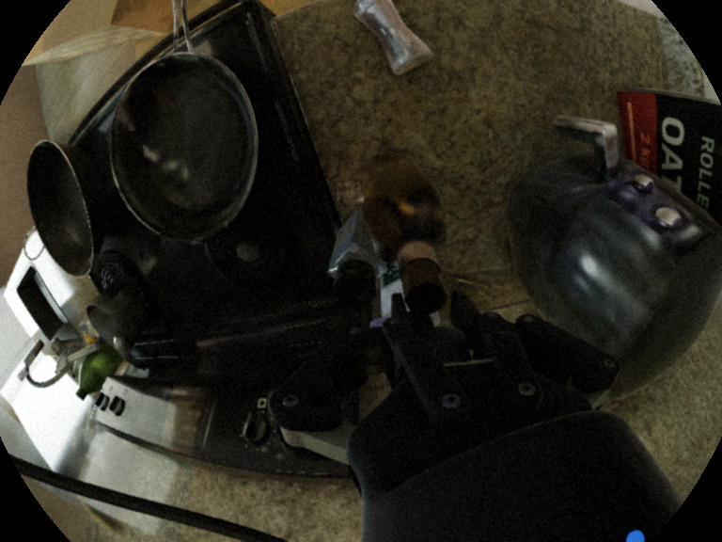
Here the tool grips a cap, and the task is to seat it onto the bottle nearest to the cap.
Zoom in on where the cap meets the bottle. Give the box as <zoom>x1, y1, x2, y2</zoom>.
<zoom>380, 270, 510, 400</zoom>
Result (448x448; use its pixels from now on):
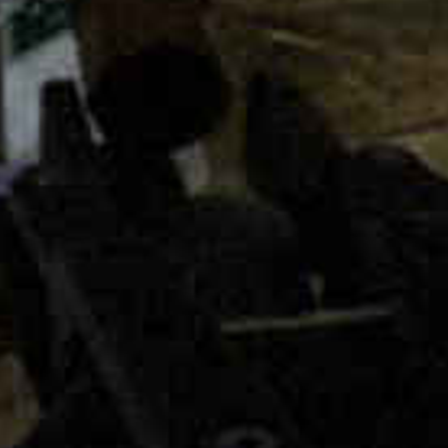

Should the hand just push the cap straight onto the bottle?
Not yet. Tilt the cap's back end 4° toward the camera, pivoting on its leading end. Move the cap 10.3 mm toward the camera. Then slide it straight on.

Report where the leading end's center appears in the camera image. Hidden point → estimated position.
(198, 253)

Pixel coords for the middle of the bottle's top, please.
(161, 101)

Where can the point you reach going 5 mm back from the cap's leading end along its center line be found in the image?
(203, 278)

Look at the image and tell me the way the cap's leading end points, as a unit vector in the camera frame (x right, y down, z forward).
[0.02, -0.60, 0.80]

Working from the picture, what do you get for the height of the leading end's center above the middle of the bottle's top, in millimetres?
25.7 mm

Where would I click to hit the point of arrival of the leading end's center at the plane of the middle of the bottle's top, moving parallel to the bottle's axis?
(173, 145)

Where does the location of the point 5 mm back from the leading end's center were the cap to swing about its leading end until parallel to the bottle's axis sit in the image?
(203, 277)

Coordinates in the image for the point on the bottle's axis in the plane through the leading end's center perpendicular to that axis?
(186, 209)
